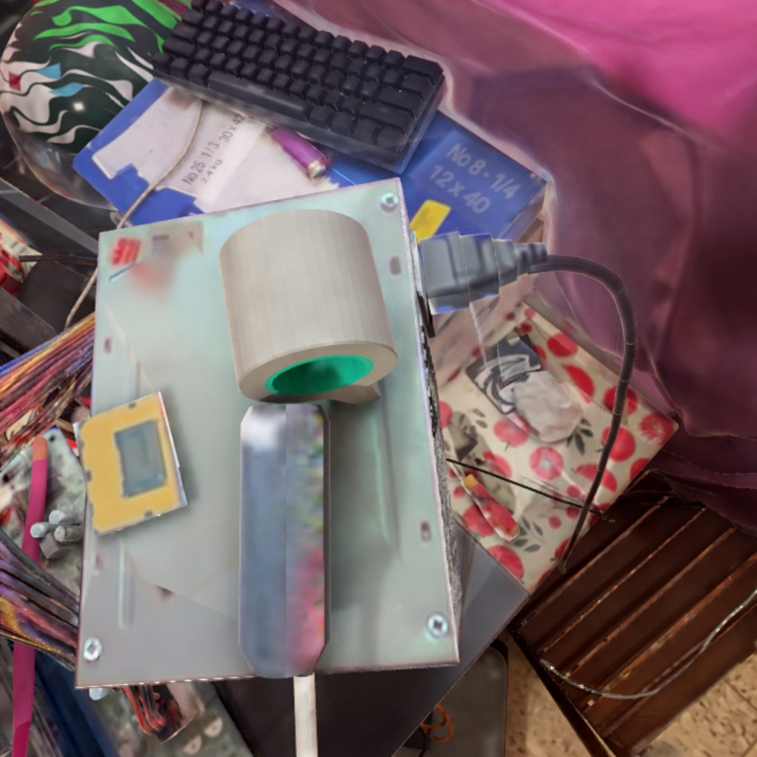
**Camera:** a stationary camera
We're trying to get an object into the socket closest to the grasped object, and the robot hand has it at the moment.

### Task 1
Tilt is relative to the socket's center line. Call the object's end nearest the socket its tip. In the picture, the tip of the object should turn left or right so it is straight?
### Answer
left
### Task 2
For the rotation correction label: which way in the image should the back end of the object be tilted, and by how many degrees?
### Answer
Right, 9°
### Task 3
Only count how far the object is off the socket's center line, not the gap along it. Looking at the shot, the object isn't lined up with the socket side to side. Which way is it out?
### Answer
Left
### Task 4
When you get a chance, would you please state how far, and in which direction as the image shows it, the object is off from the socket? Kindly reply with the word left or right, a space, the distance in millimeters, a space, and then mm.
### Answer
left 9.2 mm
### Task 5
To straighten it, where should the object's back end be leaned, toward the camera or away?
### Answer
It should be leaned toward the camera.
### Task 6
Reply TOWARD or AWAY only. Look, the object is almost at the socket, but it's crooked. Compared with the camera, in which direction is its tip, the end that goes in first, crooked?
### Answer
TOWARD
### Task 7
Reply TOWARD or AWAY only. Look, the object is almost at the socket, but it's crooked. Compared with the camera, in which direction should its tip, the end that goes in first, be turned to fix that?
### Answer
AWAY
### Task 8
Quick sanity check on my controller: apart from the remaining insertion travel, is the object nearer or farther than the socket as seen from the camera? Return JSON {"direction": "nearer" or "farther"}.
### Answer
{"direction": "farther"}
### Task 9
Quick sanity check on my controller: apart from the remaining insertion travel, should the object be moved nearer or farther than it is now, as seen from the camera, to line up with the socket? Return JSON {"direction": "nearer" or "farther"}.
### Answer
{"direction": "nearer"}
